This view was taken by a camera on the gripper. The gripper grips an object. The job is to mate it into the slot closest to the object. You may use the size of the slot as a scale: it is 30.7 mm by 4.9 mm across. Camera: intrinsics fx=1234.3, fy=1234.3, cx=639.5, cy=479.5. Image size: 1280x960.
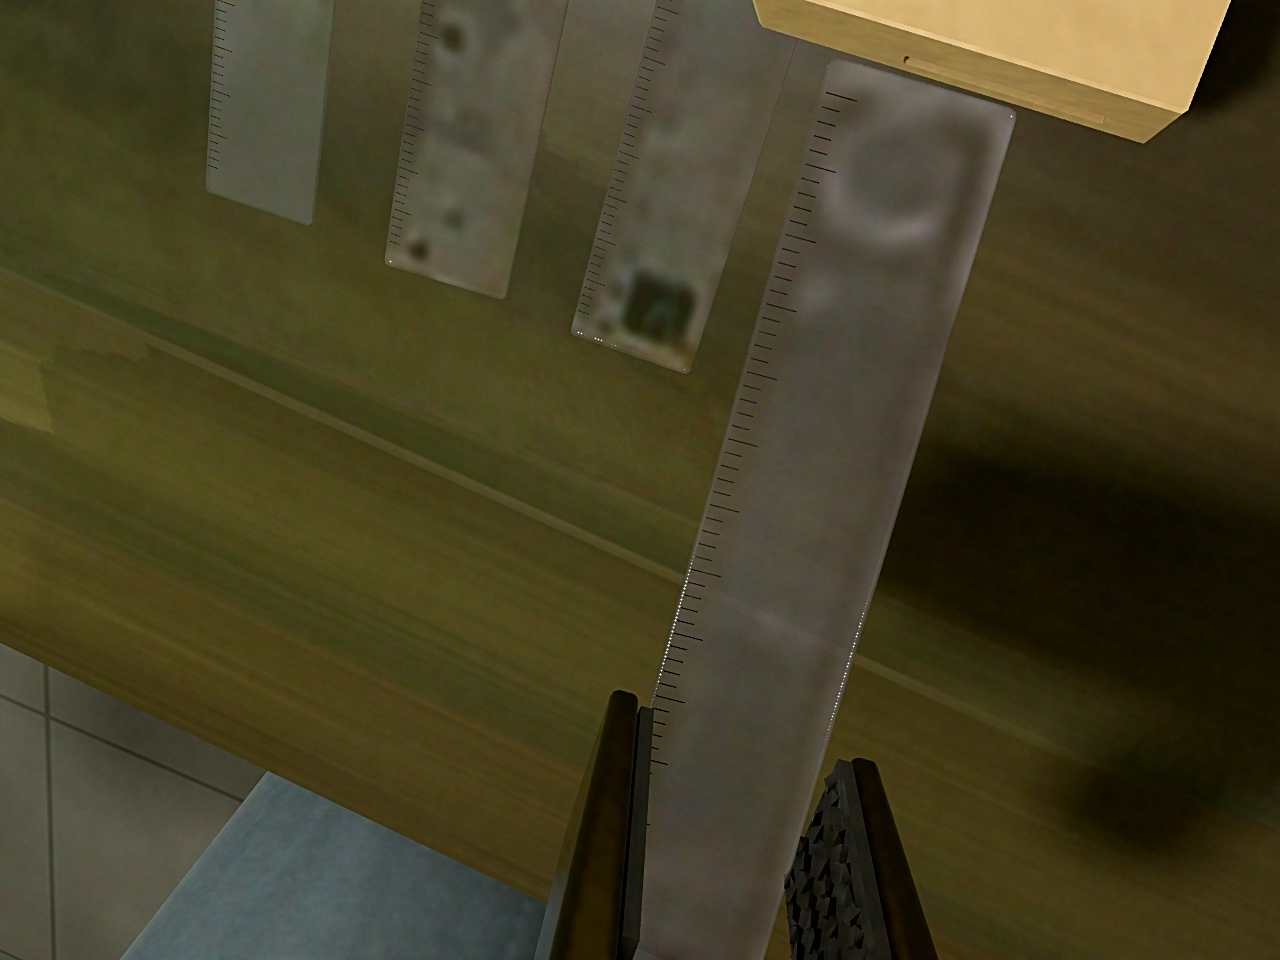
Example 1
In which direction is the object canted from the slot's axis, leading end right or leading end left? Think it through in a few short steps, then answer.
Leading end at (925, 82)
50 mm back along its center line: (824, 428)
If it were straight, that would be at (803, 421)
The difference has a component of 22.2 px right
At about 6.94 px/mm, that's 22.2 / 6.94 = 3.2 mm
Its rear end leans asin(3.2 / 50) = 4° that way, so its leading end points left
Answer: Left
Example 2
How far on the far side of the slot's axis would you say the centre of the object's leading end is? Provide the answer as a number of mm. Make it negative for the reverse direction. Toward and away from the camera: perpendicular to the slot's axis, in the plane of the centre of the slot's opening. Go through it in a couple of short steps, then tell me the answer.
Leading end at (925, 82), slot at (1004, 89)
Gap along the axis ≈ 4.8 mm
Pushed straight in, it lands at (937, 48)
Its miss has a component of 20.2 px to the near side
Scale that way ≈ 1.73 px/mm
Offset = 20.2 / 1.73 = 11.7 mm
Answer: -11.7
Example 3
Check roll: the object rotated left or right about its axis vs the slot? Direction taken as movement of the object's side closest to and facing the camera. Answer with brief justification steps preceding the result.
Across its leading end, its midline runs from (834, 57) to (1015, 108)
Matched to the slot, that would run from (832, 60) to (1019, 104)
So it's rolled about 11° right
Answer: Right
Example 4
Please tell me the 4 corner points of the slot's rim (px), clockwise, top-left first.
(903, 55), (1110, 118), (1103, 124), (902, 63)
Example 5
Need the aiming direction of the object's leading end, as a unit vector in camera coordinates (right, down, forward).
[0.26, -0.95, -0.15]
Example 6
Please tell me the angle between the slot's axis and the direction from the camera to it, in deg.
77
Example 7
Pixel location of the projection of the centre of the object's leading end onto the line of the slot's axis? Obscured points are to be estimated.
(992, 121)
